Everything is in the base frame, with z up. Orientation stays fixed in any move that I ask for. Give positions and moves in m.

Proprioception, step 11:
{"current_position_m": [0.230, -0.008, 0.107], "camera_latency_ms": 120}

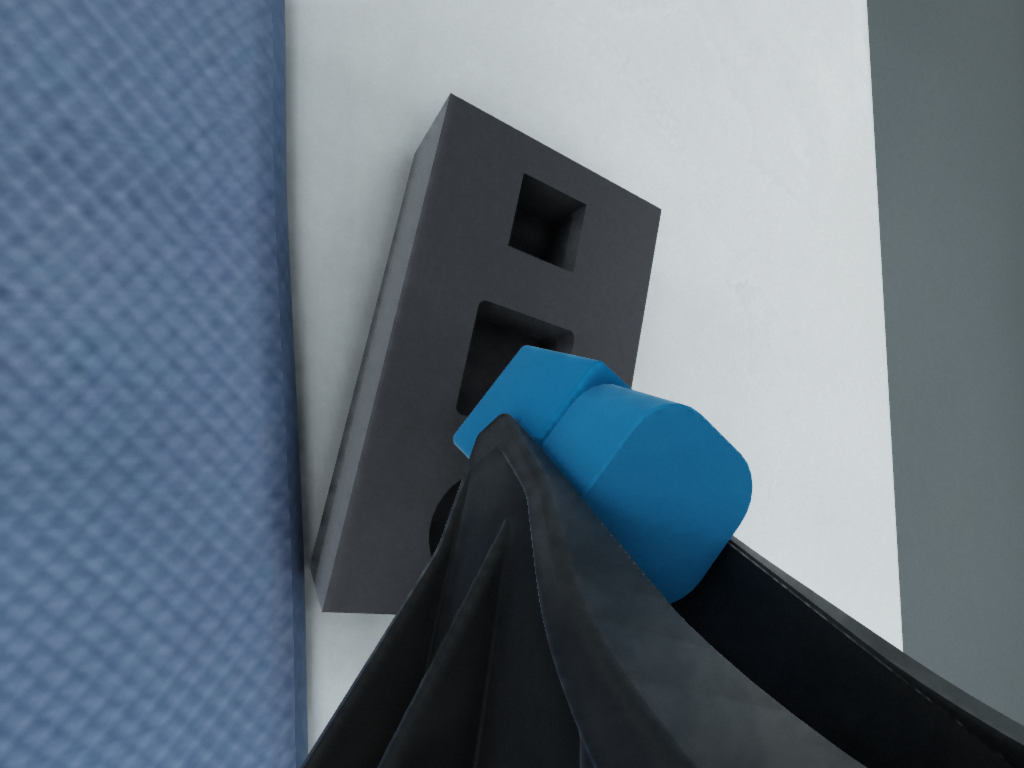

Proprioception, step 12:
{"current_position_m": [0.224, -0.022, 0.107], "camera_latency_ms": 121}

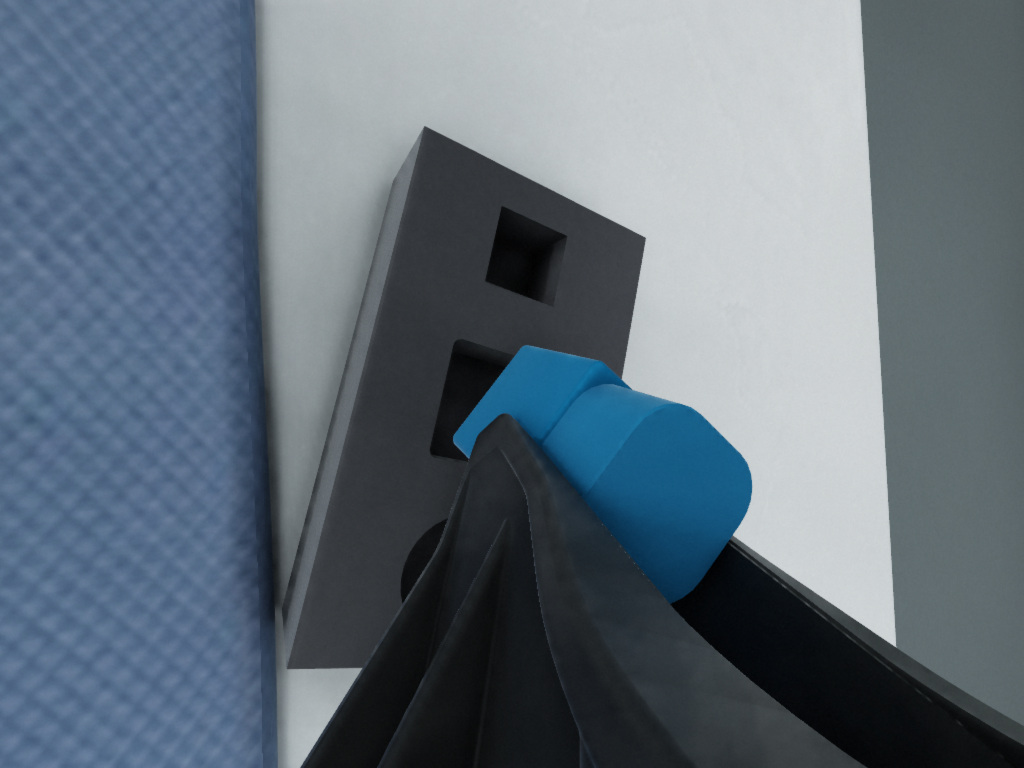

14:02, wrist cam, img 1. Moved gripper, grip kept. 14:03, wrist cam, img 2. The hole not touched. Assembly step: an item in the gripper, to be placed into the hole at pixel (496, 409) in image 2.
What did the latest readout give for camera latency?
121 ms
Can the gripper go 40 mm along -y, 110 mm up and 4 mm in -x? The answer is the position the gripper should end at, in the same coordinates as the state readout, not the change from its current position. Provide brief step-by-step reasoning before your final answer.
Now at [0.224, -0.022, 0.107]
Move by [-0.004, -0.040, 0.110]
x: 0.224 - 0.004 = 0.220
y: -0.022 - 0.040 = -0.062
z: 0.107 + 0.110 = 0.217
So: [0.220, -0.062, 0.217]
